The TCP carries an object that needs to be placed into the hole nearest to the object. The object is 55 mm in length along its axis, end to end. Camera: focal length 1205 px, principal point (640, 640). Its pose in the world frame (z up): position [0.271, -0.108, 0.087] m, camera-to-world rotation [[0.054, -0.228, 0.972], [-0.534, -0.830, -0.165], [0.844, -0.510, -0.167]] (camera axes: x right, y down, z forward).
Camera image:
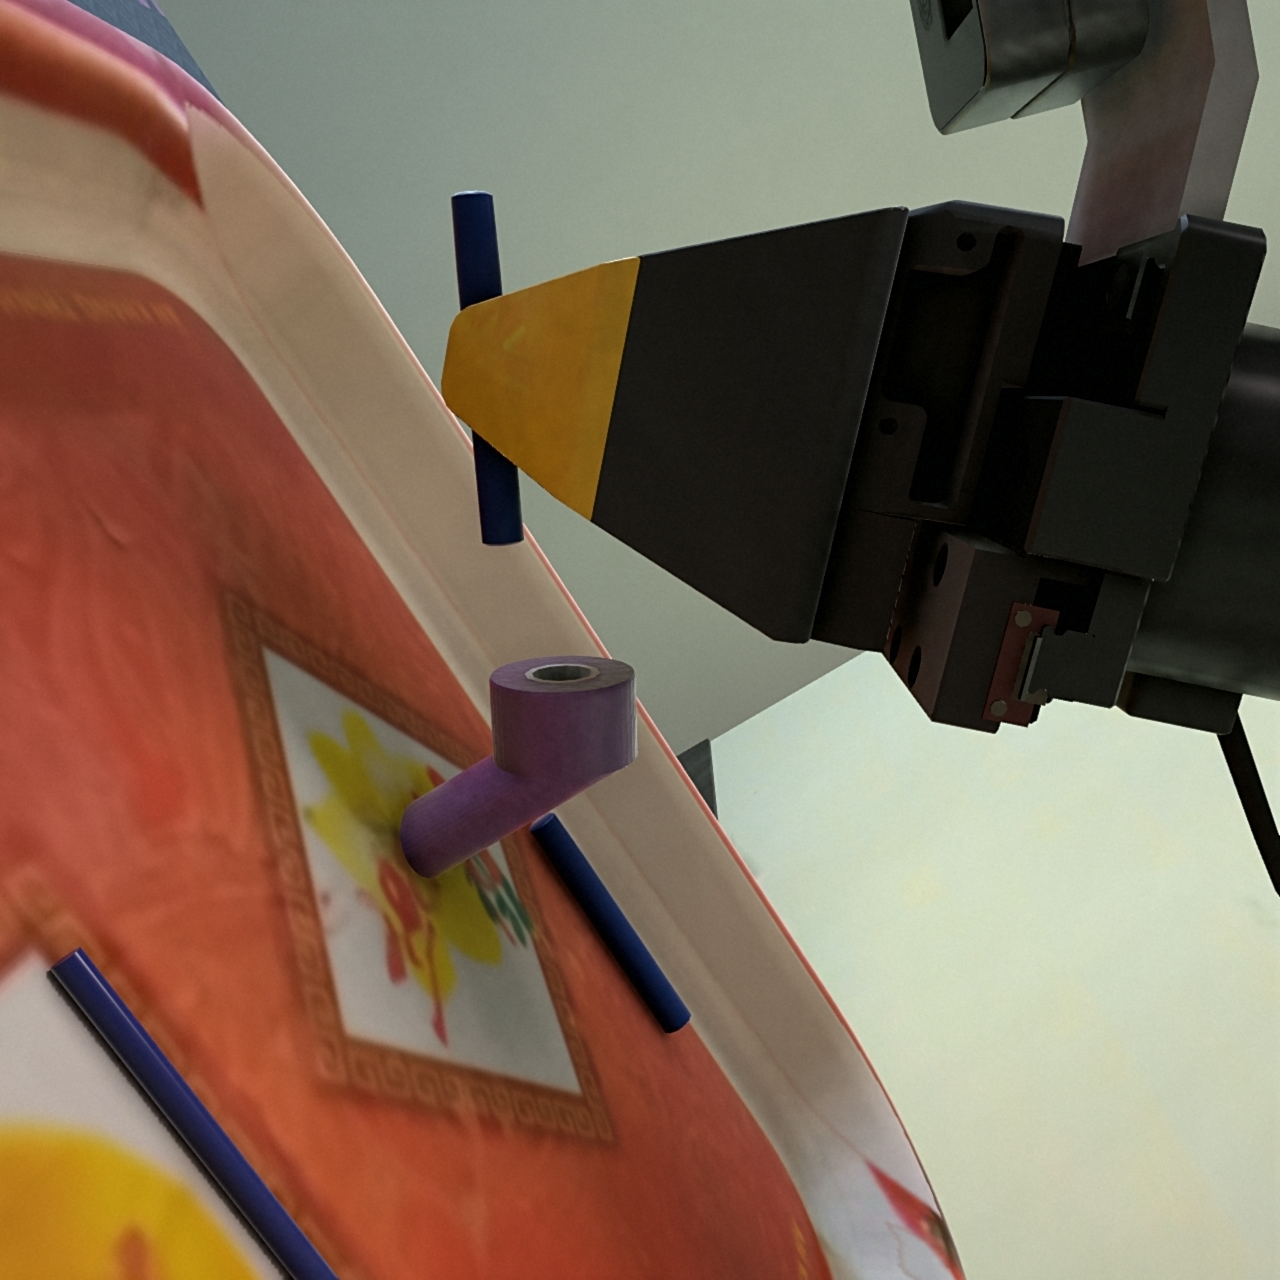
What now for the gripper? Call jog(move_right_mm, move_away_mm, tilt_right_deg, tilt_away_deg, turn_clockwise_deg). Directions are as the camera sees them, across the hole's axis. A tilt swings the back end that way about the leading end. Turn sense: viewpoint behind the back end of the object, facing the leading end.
jog(8.8, -5.9, 3, -2, 0)
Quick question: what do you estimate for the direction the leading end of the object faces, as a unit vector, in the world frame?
[-0.03, -0.88, -0.47]
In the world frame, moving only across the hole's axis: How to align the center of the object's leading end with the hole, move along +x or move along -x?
-x
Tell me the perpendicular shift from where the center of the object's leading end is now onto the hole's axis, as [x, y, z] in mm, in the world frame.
[-4.5, -5.0, 8.2]
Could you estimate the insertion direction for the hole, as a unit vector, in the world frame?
[0.00, -0.86, -0.52]
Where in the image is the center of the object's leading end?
(503, 544)
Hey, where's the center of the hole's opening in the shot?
(562, 673)
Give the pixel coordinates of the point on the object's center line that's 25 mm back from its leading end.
(489, 389)
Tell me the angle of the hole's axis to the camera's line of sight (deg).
75°
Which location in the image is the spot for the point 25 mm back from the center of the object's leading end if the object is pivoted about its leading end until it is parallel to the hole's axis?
(496, 389)
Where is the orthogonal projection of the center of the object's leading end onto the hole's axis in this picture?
(557, 547)
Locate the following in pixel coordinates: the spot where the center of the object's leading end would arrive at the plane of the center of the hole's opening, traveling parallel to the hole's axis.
(509, 666)
